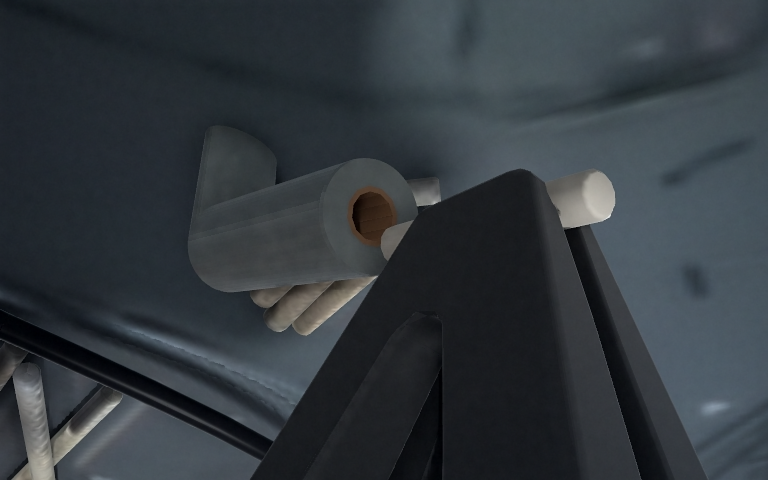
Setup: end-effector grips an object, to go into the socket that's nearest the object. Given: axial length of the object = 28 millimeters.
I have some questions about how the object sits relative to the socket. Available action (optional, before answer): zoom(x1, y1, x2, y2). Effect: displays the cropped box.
zoom(320, 100, 640, 420)
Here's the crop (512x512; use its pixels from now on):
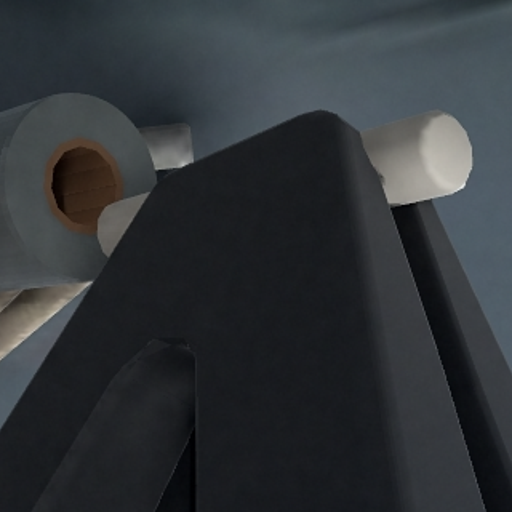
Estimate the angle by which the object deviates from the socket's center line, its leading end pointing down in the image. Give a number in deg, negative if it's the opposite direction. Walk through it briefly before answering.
Leading end at [118, 234]
20 mm back along its center line: [336, 179]
If it were straight, that would be at [328, 201]
The difference has a component of 20.6 px up in the image
At about 17.42 px/mm, that's 20.6 / 17.42 = 1.2 mm
Its back end leans asin(1.2 / 20) = 3° that way, so its leading end points down in the image
Final answer: 3
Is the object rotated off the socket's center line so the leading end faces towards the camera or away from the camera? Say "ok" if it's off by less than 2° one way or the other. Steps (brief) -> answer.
Leading end at [118, 234]
20 mm back along its center line: [336, 179]
If it were straight, that would be at [328, 201]
The difference has a component of 12.5 px away from the camera
At about 12.04 px/mm, that's 12.5 / 12.04 = 1.0 mm
Its back end leans asin(1.0 / 20) = 3° that way, so its leading end points towards the camera
Final answer: Towards
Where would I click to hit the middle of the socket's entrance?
[84, 186]
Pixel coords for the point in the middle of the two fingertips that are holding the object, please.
[286, 168]
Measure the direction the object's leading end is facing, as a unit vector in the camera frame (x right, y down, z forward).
[-0.62, 0.17, 0.77]
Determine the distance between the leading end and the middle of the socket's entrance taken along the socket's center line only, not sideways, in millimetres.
2.9 mm
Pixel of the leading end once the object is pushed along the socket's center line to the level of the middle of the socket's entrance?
[94, 238]
